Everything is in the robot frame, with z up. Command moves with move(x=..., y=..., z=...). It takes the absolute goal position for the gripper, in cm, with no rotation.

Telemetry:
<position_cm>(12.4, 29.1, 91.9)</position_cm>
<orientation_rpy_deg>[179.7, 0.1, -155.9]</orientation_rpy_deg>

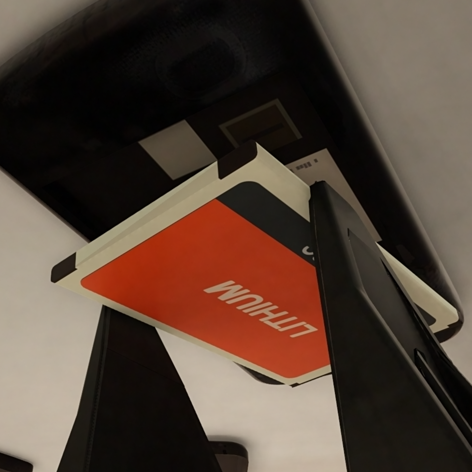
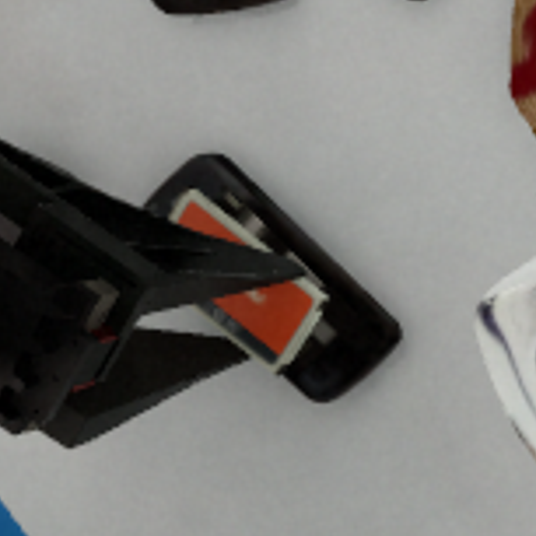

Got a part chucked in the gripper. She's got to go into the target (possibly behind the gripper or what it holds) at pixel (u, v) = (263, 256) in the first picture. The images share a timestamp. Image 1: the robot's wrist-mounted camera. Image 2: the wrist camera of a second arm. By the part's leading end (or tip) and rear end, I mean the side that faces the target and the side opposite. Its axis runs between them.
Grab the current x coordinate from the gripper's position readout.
12.4
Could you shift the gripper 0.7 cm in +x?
move(x=13.1, y=29.1, z=91.9)
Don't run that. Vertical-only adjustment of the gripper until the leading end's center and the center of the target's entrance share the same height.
move(x=12.4, y=29.1, z=91.2)
